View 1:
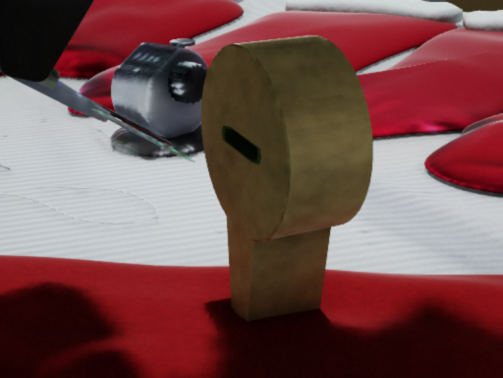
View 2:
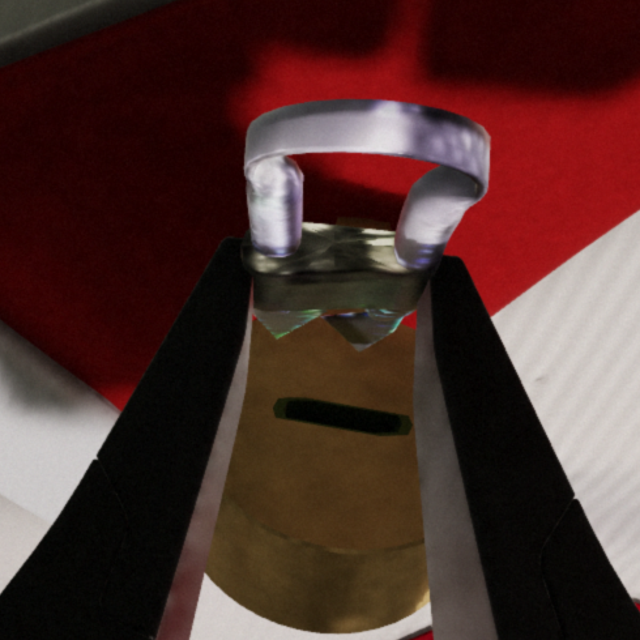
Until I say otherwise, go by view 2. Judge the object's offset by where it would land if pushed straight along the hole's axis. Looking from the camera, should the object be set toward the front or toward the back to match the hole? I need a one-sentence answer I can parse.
It should be set toward the back.
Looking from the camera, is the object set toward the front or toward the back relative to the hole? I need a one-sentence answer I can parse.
It is set toward the front.
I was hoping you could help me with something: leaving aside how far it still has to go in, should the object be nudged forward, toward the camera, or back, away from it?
back
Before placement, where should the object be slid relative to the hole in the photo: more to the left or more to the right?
It should be slid more to the right.
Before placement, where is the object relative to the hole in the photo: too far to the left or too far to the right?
It's too far to the left.
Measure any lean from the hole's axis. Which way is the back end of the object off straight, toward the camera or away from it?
Toward the camera, by 33.7°.
